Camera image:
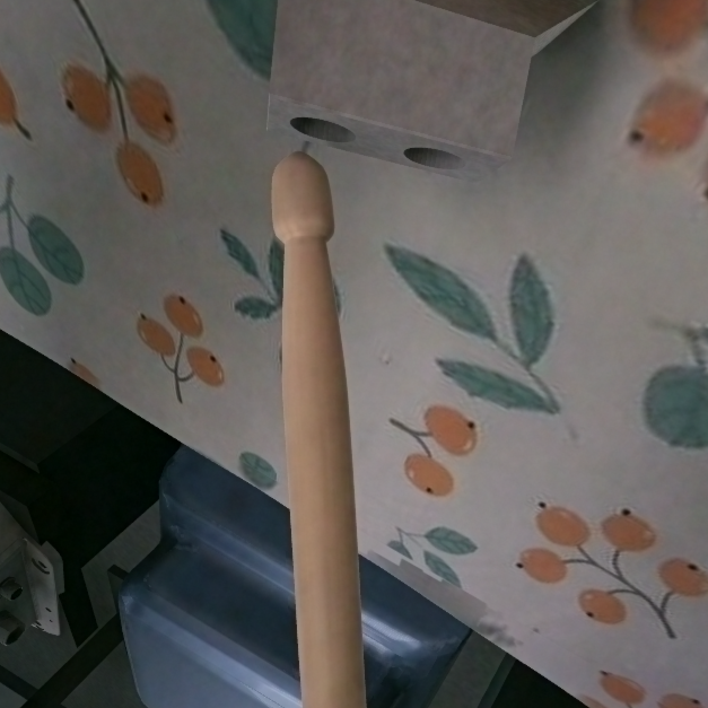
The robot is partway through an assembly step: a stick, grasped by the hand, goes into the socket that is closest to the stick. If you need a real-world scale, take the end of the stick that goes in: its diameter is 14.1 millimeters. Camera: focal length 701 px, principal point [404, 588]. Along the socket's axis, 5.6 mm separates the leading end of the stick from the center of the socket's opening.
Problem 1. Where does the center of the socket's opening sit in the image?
[323, 130]
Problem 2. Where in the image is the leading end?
[298, 153]
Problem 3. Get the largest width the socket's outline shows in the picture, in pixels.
68
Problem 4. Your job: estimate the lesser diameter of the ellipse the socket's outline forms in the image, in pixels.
19
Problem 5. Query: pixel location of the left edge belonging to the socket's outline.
[289, 122]
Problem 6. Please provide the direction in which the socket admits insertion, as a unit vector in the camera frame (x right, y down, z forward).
[0.17, -0.94, -0.30]
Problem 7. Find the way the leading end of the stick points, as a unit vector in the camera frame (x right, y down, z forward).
[-0.05, -0.99, -0.11]
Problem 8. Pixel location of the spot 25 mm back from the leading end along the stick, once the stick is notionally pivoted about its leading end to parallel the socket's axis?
[285, 272]
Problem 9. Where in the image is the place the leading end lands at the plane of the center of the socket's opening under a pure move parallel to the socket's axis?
[301, 125]
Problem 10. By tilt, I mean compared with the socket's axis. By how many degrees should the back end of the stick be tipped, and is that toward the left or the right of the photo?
10.2°, toward the left.
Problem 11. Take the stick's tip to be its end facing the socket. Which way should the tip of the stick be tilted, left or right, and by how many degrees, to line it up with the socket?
Right, 10.2 degrees
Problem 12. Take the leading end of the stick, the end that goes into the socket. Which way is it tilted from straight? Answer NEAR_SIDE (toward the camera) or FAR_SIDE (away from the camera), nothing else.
FAR_SIDE
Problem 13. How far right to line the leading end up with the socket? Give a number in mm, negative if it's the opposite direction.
5
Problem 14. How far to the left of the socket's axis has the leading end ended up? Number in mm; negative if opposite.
5
